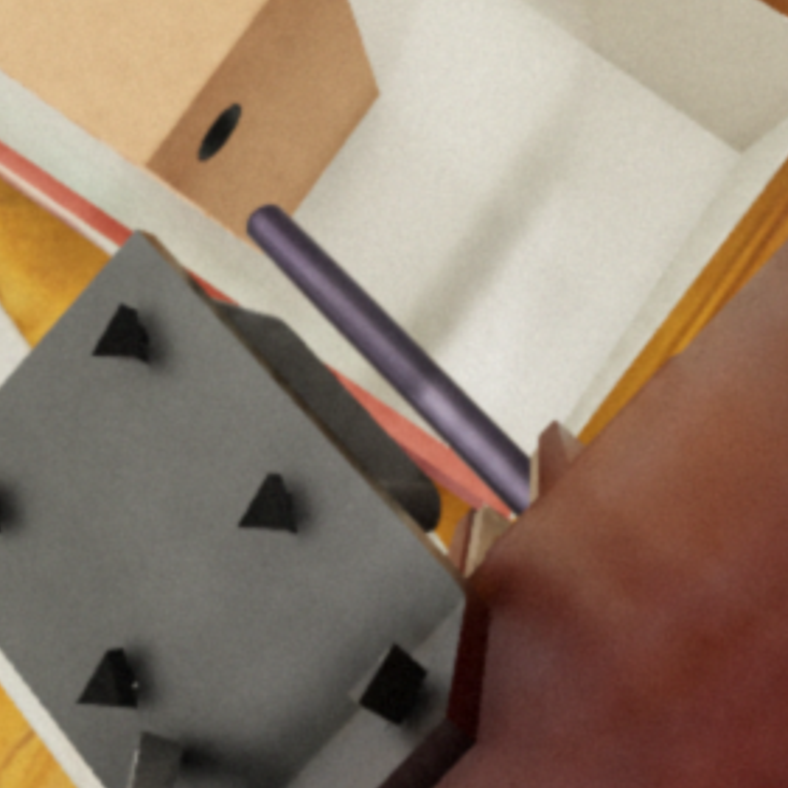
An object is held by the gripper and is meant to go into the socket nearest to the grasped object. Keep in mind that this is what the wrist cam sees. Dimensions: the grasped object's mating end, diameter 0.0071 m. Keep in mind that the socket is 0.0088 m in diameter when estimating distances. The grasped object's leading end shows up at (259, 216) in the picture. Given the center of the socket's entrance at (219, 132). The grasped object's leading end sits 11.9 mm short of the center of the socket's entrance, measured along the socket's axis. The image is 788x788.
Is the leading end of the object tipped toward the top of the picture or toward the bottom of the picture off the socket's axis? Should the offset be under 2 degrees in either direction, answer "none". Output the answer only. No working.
Up
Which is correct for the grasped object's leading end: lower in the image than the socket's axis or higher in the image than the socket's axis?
Lower
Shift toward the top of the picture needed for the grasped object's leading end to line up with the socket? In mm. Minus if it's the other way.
6.8
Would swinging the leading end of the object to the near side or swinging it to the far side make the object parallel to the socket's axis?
Near side
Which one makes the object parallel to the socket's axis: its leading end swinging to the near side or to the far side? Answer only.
Near side
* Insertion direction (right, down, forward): [-0.82, -0.57, -0.04]
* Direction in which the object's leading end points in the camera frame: [-0.70, -0.69, 0.21]
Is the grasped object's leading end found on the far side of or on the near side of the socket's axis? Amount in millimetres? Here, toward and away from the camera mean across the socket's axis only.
Far side, 0.1 mm
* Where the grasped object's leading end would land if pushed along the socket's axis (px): (193, 170)
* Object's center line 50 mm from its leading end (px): (488, 451)
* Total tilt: 17 degrees
